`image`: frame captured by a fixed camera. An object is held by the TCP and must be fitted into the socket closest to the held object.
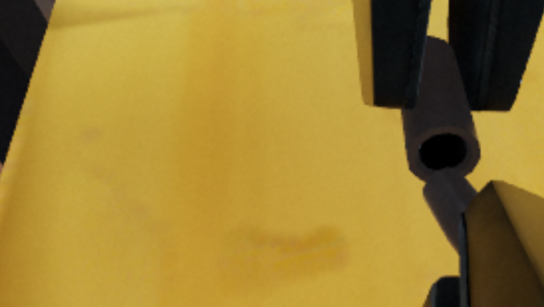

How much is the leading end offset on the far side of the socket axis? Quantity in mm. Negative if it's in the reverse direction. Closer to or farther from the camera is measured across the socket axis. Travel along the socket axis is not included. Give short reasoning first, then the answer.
Leading end at (442, 185), socket at (444, 155)
Gap along the axis ≈ 7.7 mm
Pushed straight in, it lands at (435, 136)
Its miss has a component of 19.9 px towards the camera
Scale that way ≈ 6.89 px/mm
Offset = 19.9 / 6.89 = 2.9 mm
=> -2.9

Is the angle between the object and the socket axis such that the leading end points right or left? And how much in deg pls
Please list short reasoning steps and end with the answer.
Leading end at (442, 185)
10 mm back along its center line: (492, 255)
If it were straight, that would be at (454, 265)
The difference has a component of 39.2 px right
At about 11.22 px/mm, that's 39.2 / 11.22 = 3.5 mm
Its back end leans asin(3.5 / 10) = 20° that way, so its leading end points left
=> Left, 20°

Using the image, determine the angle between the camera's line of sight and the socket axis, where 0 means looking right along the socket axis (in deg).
42°
